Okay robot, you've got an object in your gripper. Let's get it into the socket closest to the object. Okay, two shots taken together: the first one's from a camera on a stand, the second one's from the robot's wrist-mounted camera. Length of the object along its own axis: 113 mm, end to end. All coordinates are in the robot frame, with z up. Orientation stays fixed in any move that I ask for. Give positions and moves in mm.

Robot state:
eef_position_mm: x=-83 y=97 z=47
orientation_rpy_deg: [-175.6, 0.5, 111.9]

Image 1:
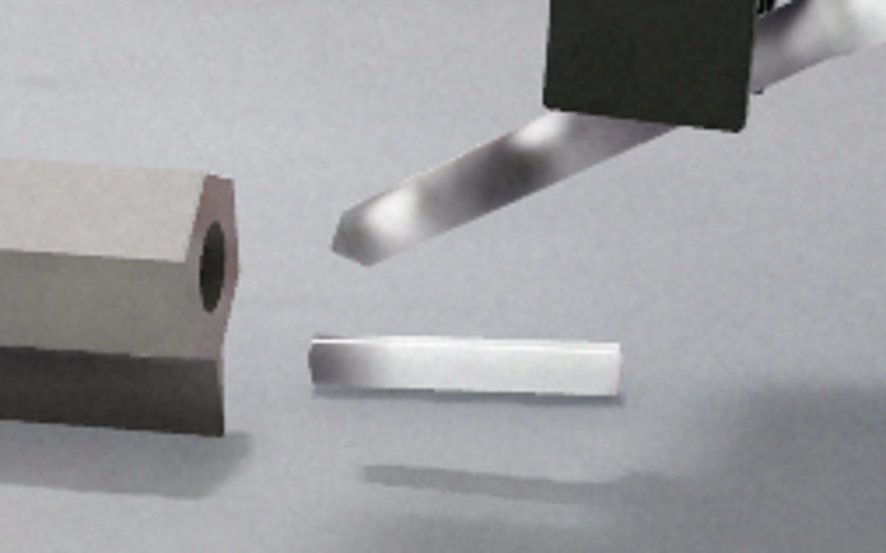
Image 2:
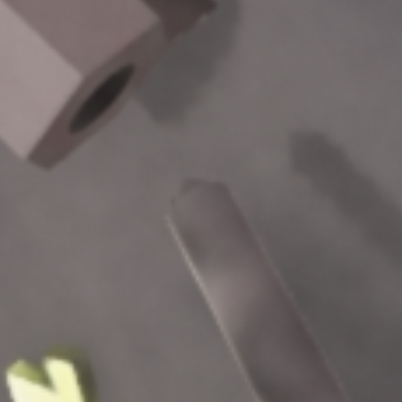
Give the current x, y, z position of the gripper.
x=-83 y=97 z=47
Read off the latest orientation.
[-175.6, 0.5, 111.9]
